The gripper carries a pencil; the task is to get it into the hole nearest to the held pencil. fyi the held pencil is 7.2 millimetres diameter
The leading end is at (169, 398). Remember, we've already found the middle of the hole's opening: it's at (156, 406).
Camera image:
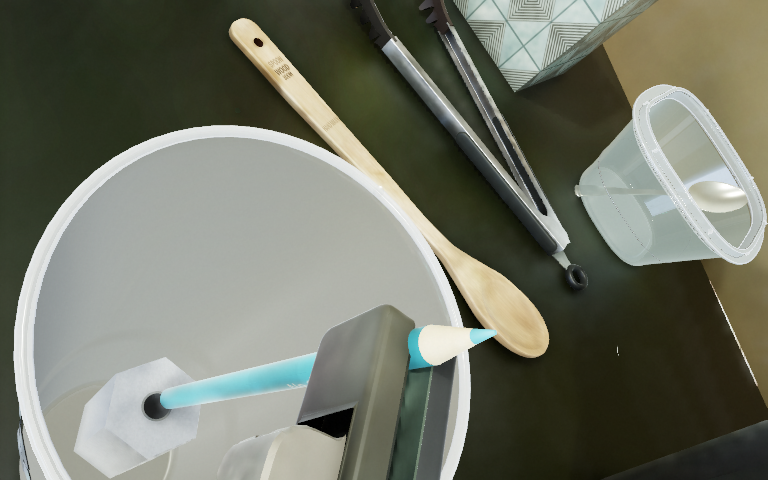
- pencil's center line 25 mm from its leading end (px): (196, 393)
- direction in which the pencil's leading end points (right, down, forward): [-0.61, 0.27, 0.75]
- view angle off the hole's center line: 18.5°
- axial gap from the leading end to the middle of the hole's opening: 9.0 mm
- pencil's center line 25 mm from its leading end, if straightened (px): (192, 382)
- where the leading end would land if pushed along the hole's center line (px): (161, 403)
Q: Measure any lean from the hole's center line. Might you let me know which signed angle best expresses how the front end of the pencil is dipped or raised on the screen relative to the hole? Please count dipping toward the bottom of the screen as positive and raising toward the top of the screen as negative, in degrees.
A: -7.4°
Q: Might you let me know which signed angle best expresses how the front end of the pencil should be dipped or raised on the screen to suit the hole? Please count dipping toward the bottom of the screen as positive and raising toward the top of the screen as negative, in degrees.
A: +7.4°
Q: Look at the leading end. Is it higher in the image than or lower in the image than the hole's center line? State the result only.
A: higher
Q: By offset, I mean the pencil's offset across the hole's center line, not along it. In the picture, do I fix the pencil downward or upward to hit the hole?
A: Fix it downward in the picture.
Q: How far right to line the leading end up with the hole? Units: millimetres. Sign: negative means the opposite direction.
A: -1.6
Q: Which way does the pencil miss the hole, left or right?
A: right
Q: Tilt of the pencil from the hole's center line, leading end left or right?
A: left
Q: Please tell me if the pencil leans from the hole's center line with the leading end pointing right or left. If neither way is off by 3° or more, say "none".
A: left
